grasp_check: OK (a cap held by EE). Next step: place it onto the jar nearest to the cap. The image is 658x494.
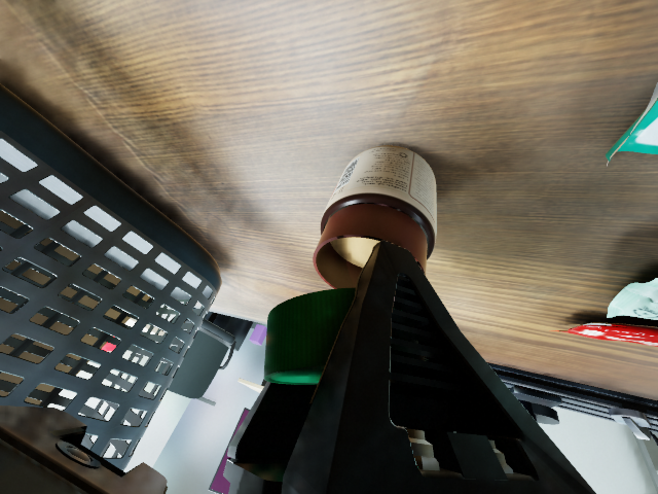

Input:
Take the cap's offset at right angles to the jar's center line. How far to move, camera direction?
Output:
2 mm toward the camera.

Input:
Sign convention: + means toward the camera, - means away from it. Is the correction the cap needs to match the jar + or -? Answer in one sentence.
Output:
The correction is +.

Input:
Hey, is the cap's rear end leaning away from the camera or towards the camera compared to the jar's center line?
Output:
Away

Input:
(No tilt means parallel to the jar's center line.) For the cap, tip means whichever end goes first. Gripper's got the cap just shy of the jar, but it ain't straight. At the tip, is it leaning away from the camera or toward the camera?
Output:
Toward

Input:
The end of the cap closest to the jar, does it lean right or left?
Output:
It leans left.

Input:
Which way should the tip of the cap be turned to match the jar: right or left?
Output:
Right

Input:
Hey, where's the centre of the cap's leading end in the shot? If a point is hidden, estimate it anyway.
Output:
[341, 318]

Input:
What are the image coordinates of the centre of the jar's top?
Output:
[365, 274]

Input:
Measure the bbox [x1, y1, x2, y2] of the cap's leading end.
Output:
[267, 287, 415, 336]

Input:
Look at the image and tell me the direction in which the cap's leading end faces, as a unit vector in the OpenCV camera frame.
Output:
[-0.06, -0.82, 0.57]

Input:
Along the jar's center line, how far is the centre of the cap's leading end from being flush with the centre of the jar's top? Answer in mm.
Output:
26 mm

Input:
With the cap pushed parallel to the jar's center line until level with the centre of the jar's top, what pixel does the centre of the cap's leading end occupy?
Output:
[354, 273]

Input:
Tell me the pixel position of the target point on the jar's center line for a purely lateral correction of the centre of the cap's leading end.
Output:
[354, 320]
